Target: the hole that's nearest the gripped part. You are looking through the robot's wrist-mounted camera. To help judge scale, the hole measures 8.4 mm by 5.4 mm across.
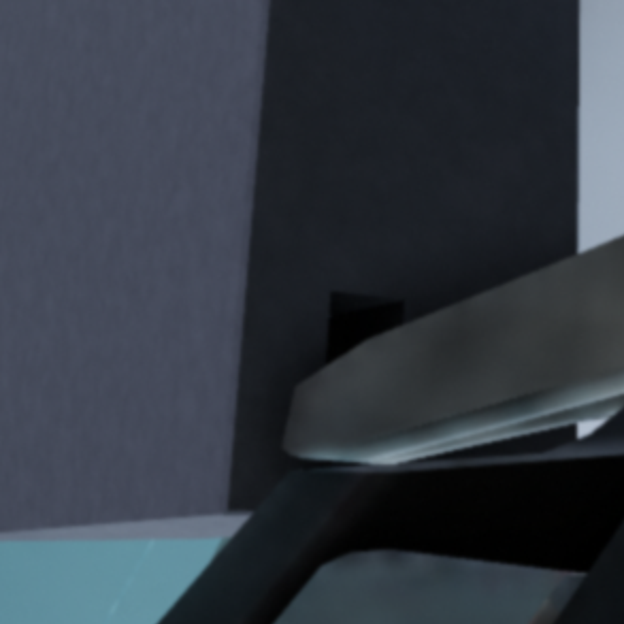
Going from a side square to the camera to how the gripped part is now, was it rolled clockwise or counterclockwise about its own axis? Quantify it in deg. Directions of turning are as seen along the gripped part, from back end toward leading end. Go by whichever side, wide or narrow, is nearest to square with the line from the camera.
Clockwise, 30 degrees
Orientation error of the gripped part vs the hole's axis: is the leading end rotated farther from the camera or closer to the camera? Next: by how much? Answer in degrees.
Closer, 5 degrees
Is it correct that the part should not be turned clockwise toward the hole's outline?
Yes
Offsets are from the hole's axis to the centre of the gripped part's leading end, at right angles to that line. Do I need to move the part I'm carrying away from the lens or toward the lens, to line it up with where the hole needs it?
I need to move it away from the lens.
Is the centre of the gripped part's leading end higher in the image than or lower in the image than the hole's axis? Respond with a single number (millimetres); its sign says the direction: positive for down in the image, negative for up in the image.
2.8
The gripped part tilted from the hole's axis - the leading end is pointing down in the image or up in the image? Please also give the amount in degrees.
Down, 5 degrees
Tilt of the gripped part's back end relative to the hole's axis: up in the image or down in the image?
Up
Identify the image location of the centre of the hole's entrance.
[364, 365]
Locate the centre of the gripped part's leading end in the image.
[305, 425]
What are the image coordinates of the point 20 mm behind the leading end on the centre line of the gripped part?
[544, 351]
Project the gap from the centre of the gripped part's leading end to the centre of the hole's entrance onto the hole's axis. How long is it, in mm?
1.7 mm
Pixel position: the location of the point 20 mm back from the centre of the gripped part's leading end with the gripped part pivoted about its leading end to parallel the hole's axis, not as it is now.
[525, 393]
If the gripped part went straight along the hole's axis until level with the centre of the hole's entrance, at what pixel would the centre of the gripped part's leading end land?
[290, 427]
